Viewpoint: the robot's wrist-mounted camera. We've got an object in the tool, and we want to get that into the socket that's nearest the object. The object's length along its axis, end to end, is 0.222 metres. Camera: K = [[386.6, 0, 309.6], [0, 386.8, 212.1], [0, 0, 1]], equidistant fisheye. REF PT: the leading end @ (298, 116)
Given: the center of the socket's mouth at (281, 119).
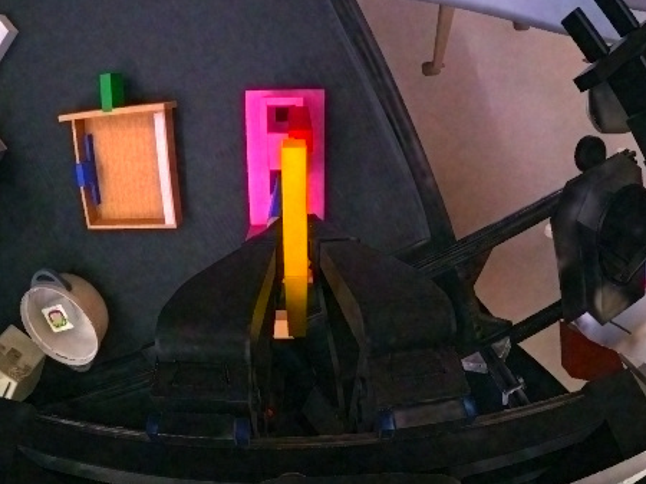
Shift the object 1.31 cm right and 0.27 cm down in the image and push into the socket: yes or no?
No. That move goes the wrong way. Swing the object's tail end 11° up in the image, pivoting on its leading end. Move the object 1.31 cm left and 0.27 cm down in the image. Then guide it straight in.
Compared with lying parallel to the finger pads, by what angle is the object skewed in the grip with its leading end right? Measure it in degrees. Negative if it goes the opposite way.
0
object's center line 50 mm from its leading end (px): (300, 136)
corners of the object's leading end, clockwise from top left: (288, 106), (308, 106), (308, 125), (288, 125)
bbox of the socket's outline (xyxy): [266, 105, 295, 133]
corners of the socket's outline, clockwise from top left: (266, 105), (295, 105), (295, 133), (267, 133)
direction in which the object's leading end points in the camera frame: [-0.05, -0.49, 0.87]
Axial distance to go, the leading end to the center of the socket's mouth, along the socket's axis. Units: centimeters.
Unclear from nearly end-on: roughly 0.00 to 3.00 cm. A side view would settle it.
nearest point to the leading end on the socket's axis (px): (281, 119)
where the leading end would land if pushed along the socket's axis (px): (298, 115)
